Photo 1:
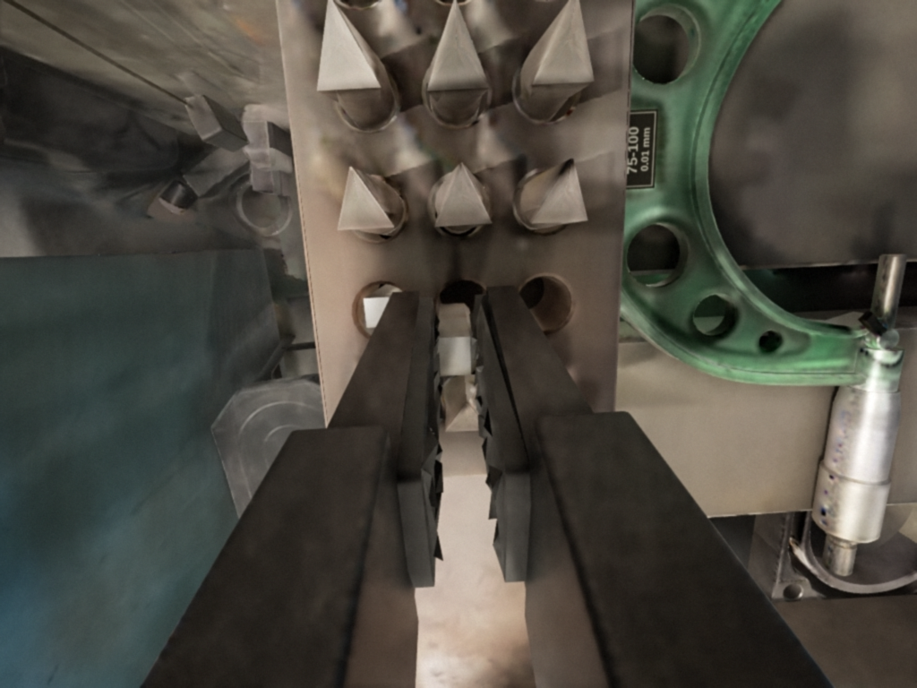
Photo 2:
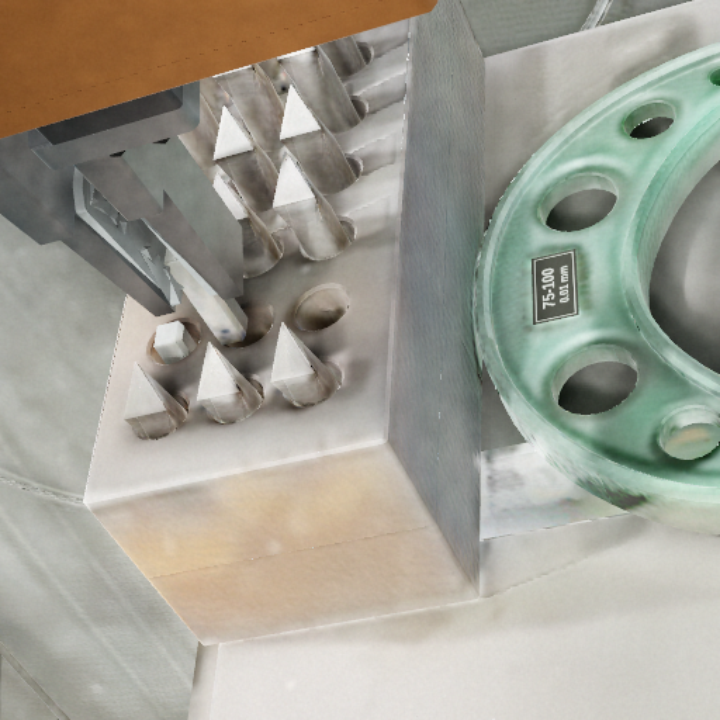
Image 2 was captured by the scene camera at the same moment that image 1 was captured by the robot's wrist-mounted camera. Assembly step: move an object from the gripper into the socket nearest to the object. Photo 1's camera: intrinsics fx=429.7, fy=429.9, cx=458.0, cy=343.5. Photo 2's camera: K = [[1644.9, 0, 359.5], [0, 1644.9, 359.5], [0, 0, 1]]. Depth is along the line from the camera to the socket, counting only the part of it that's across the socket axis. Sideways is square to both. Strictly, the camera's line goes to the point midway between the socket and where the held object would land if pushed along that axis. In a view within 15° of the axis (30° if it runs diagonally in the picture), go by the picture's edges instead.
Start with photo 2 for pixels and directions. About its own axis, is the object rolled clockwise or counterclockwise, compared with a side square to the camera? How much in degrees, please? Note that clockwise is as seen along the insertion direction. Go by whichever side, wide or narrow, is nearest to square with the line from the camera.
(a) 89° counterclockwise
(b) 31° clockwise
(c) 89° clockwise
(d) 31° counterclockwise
b

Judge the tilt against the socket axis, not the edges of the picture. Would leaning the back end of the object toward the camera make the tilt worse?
Yes

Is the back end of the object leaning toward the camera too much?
Yes

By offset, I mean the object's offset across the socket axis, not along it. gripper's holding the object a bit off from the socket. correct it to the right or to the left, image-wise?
to the right

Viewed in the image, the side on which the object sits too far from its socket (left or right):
Left

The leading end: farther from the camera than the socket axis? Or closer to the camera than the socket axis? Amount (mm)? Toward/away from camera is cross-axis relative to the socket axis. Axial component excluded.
1 mm closer
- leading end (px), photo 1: (454, 317)
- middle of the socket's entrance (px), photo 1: (464, 308)
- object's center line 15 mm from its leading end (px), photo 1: (456, 336)
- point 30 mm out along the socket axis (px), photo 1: (471, 340)
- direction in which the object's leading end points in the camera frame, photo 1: [-0.02, -0.28, 0.96]
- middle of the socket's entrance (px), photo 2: (246, 324)
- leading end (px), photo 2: (236, 331)
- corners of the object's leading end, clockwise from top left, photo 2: (224, 323), (250, 317), (247, 339), (221, 345)
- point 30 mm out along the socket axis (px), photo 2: (184, 225)
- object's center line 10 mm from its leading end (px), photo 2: (215, 301)
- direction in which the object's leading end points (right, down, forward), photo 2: [0.37, 0.60, 0.71]
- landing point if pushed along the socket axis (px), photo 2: (236, 332)
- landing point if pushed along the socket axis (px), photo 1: (454, 317)
